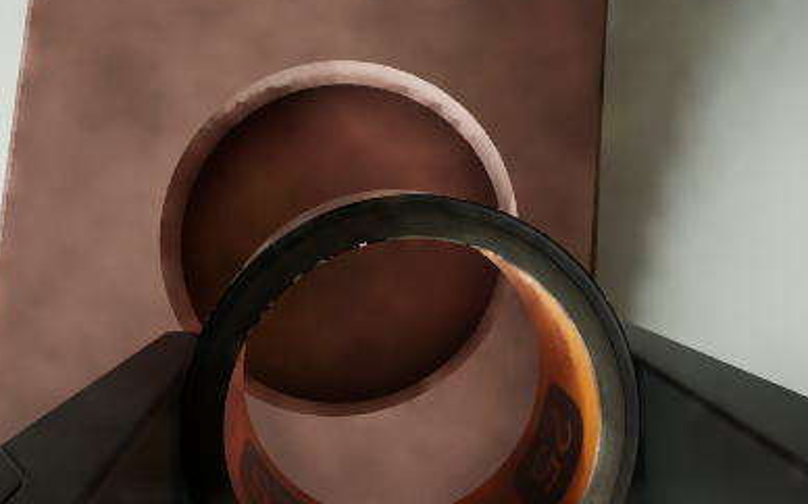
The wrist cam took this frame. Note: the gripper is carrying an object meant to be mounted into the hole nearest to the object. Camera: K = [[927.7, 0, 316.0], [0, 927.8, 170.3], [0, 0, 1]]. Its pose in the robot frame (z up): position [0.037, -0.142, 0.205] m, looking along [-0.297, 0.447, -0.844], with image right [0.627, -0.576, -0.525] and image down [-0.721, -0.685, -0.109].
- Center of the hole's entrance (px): [337, 234]
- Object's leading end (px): [391, 370]
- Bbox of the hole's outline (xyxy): [159, 61, 518, 416]
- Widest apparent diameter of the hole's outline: 362 px
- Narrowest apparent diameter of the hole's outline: 351 px
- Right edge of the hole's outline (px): [519, 233]
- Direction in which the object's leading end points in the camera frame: [-0.01, 0.00, 1.00]
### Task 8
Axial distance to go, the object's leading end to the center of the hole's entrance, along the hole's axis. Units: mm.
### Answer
Unclear when looking along the axis: roughly 2 to 16 mm. A look from the side would settle it.
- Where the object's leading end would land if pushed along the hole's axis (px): [389, 362]
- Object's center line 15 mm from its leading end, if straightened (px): [394, 382]
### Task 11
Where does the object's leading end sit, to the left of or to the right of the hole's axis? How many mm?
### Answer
7.3 mm right
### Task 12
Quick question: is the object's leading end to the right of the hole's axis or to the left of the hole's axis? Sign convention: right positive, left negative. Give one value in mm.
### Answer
7.3
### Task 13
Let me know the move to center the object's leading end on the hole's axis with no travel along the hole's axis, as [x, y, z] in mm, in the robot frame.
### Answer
[7.6, 17.7, 3.5]
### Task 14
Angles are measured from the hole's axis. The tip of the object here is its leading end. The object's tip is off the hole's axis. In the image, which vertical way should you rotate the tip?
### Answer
Down
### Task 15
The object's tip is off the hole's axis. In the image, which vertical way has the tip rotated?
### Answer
Up
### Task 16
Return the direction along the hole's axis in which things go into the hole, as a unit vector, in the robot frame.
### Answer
[-0.35, 0.32, -0.88]
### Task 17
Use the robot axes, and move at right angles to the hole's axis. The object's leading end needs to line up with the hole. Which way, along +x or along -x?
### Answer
+x
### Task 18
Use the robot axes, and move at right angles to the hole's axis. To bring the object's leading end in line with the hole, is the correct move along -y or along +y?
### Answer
+y
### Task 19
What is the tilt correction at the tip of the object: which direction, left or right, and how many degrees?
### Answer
Right, 4°
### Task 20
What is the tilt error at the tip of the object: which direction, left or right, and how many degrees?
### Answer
Left, 4°
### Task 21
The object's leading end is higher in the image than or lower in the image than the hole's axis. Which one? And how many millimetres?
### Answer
18.1 mm lower
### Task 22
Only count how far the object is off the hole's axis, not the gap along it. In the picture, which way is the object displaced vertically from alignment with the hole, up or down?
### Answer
Down
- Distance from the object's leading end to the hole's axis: 19.5 mm
